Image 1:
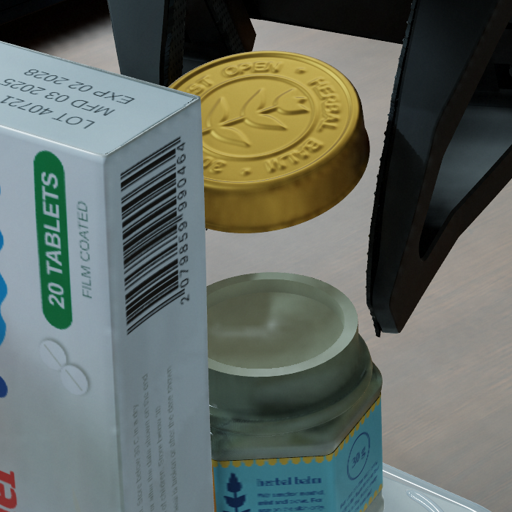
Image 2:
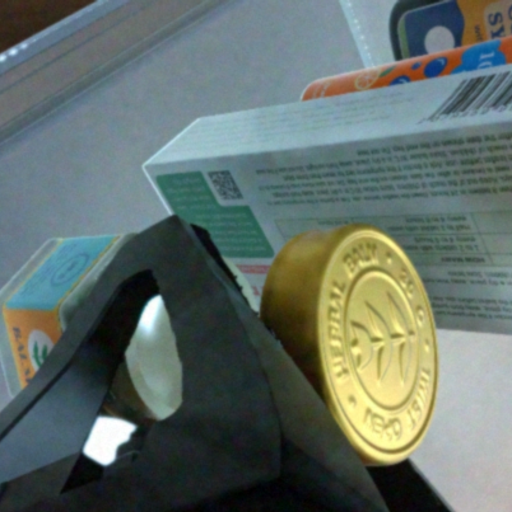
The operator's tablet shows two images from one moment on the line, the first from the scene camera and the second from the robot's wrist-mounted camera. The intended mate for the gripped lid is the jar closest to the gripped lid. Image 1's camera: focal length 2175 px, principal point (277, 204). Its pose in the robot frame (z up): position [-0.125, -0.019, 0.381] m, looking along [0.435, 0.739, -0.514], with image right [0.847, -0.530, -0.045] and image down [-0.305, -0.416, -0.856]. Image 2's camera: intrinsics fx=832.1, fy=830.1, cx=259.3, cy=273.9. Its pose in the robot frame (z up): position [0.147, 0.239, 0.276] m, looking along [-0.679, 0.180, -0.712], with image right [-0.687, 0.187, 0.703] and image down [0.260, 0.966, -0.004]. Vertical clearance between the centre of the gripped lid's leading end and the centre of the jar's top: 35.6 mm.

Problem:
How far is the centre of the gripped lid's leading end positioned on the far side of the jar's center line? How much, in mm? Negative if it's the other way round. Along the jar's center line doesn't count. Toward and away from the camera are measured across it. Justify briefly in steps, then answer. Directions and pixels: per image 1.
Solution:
Image 1: leading end at (259, 159), jar at (265, 322)
Image 2: leading end at (331, 347), jar at (197, 336)
Let g be the gap along the axis, d the offset away from image 1's camera, and s the offset to the right in image 1
s ≈ 0.8 mm
In image 1 it looks 29.6 mm out along the axis: 0.83 g + 0.56 d = 29.6
In image 2 it looks 0.1 mm across the axis (down is positive): 0.99 d - 0.15 s = 0.1
Solving: g = 35.5 mm, d = 0.2 mm
Final answer: 0.2

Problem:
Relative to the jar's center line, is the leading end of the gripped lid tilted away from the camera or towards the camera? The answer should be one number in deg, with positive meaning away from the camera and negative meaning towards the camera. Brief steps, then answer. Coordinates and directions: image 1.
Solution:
Leading end at (259, 159)
10 mm back along its center line: (252, 117)
If it were straight, that would be at (257, 111)
The difference has a component of 5.1 px towards the camera
At about 2.67 px/mm, that's 5.1 / 2.67 = 1.9 mm
Its back end leans asin(1.9 / 10) = 11° that way, so its leading end points away from the camera
Final answer: 11

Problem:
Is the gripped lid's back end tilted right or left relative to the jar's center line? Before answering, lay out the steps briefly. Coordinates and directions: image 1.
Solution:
Leading end at (259, 159)
10 mm back along its center line: (252, 117)
If it were straight, that would be at (257, 111)
The difference has a component of 4.7 px left
At about 5.58 px/mm, that's 4.7 / 5.58 = 0.8 mm
Its back end leans asin(0.8 / 10) = 5° that way, so its leading end points right
Final answer: Left
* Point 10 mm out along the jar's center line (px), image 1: (262, 278)
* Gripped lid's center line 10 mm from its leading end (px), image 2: (383, 340)
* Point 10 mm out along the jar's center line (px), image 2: (231, 339)
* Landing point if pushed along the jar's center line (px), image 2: (194, 337)
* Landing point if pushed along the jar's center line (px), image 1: (269, 321)

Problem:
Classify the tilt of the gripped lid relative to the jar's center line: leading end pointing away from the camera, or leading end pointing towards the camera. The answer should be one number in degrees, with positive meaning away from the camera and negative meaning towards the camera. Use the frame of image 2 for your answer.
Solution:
-6

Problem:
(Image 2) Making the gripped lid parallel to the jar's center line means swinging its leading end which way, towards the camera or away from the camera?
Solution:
Away
